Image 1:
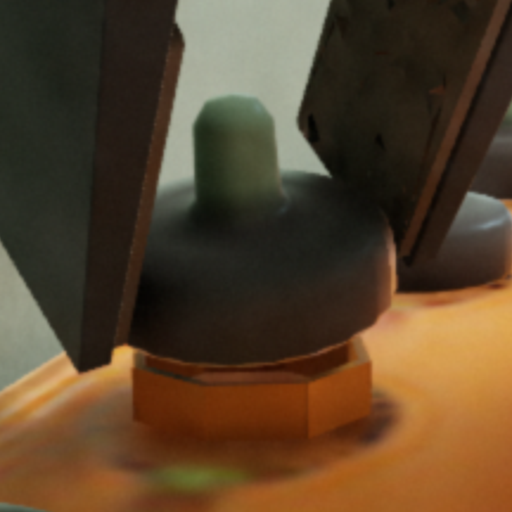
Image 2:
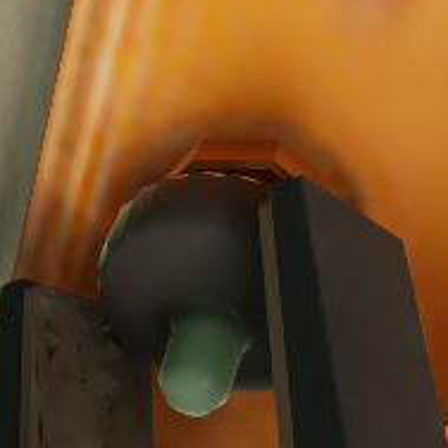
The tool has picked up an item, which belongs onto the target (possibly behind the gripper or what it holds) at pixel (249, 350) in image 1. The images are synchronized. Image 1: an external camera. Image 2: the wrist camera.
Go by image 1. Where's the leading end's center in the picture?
(246, 300)
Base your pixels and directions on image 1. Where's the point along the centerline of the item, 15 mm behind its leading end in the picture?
(237, 181)
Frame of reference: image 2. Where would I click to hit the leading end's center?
(230, 265)
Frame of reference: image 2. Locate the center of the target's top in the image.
(239, 244)
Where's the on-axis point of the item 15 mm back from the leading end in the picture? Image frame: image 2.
(206, 344)
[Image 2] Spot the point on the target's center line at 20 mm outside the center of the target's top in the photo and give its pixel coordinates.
(215, 325)
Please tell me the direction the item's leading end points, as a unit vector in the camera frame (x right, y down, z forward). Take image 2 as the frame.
[0.27, -0.67, 0.69]
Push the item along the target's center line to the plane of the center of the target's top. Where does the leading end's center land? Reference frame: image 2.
(237, 243)
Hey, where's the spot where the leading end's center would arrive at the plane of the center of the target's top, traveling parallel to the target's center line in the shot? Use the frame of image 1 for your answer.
(246, 349)
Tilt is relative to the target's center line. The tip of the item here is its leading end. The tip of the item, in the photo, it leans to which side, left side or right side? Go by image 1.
right
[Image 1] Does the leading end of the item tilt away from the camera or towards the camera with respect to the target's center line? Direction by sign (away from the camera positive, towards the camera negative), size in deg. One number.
11
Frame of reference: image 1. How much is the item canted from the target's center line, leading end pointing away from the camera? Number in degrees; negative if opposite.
11
